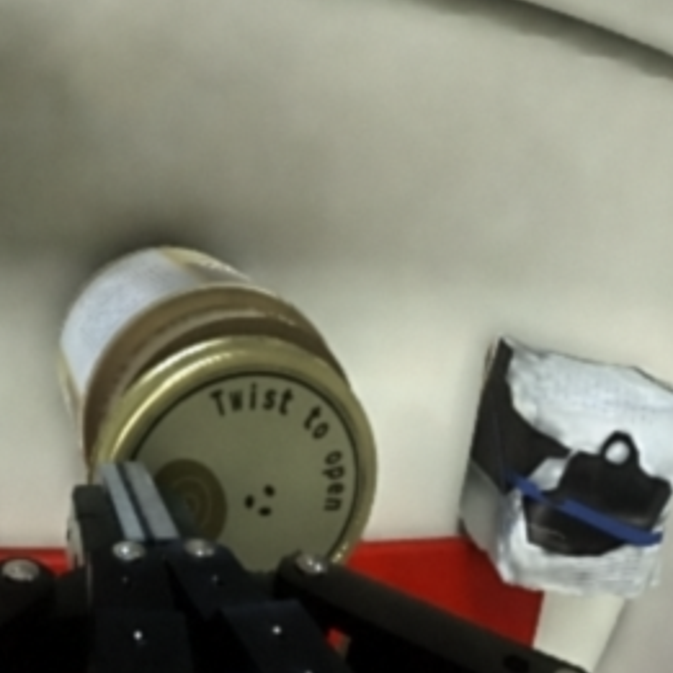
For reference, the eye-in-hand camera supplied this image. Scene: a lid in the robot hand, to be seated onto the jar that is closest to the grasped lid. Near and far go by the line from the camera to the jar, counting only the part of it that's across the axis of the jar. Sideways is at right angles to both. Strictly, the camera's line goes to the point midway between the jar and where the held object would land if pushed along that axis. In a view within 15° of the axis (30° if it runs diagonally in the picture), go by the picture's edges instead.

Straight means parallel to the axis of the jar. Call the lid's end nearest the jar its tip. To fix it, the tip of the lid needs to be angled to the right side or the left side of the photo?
It needs to be angled to the right side.

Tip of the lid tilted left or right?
Left

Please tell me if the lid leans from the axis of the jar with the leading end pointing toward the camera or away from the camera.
away

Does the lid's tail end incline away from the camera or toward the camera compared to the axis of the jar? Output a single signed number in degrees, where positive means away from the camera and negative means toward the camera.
-4

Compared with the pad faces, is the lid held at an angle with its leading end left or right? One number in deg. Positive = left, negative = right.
1

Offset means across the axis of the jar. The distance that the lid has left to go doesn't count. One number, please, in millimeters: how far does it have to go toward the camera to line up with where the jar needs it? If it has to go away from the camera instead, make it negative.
+4.2 mm
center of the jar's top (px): [237, 448]
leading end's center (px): [234, 485]
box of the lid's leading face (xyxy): [85, 335, 366, 617]
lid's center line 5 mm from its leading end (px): [240, 493]
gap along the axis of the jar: 0.0060 m
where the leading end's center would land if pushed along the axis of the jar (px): [226, 474]
